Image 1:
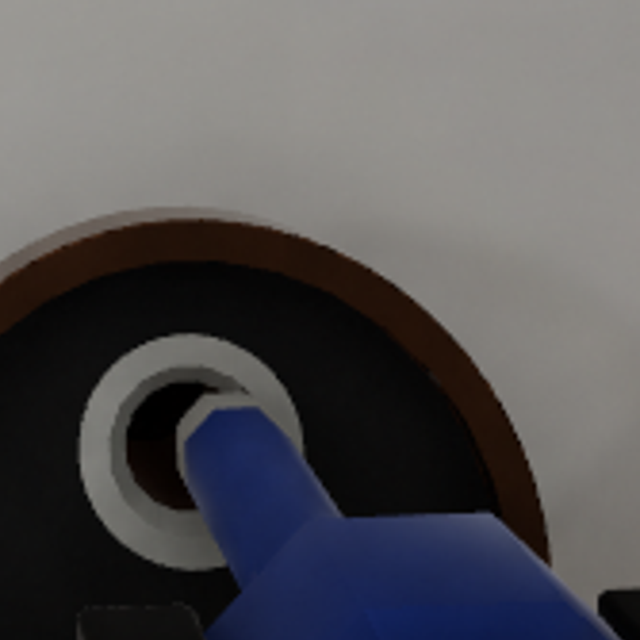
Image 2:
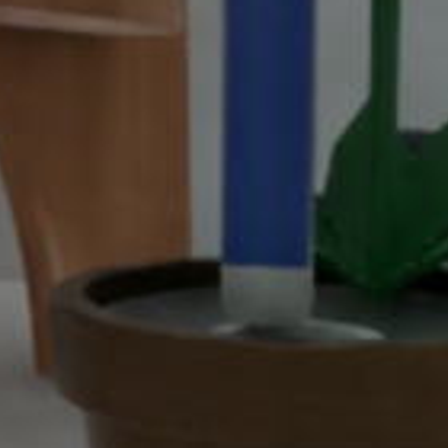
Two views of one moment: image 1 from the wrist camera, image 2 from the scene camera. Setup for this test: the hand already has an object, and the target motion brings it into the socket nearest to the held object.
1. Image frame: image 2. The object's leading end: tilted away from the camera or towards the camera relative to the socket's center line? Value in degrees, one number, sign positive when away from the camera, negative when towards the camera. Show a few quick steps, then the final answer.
If it were straight, the object would be seen about 79° from end-on
It's seen about 86° from end-on
Its back end leans 86 - 79 = 7° away from the camera, so its leading end points towards the camera
Answer: -7
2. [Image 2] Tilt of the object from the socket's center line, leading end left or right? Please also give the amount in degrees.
left, 1°
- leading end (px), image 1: [223, 436]
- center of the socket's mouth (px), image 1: [191, 451]
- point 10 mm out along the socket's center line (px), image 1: [206, 474]
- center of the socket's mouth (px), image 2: [295, 337]
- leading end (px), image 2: [267, 324]
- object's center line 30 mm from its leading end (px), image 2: [269, 69]
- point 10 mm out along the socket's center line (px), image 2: [295, 255]
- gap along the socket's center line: 1.6 mm
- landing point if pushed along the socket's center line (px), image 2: [267, 337]
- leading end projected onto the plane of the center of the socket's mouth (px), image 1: [220, 433]
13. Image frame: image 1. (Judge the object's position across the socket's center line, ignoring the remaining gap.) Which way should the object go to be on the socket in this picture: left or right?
left
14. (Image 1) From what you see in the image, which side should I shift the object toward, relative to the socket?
The left
